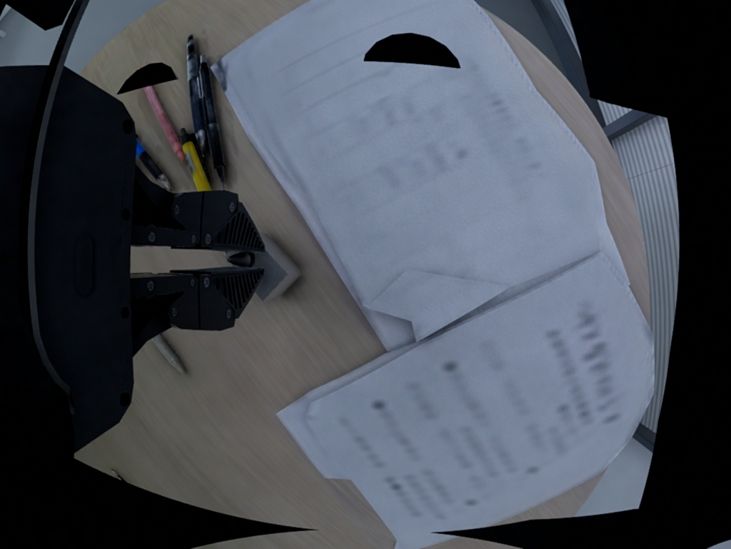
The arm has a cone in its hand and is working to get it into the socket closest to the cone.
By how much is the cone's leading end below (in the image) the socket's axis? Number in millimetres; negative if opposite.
+1
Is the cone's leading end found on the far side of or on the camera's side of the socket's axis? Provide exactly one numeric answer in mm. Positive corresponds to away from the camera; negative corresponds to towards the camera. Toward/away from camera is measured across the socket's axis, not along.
-6
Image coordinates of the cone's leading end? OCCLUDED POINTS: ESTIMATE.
[244, 259]
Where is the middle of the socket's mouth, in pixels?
[246, 258]
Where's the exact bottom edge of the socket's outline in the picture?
[245, 268]
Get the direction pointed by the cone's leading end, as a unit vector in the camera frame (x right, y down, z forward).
[0.14, -0.03, 0.99]
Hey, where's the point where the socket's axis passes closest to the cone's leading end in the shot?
[235, 258]
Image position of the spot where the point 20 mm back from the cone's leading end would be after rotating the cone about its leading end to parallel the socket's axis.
[229, 259]
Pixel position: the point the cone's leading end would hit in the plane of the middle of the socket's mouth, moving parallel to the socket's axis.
[254, 259]
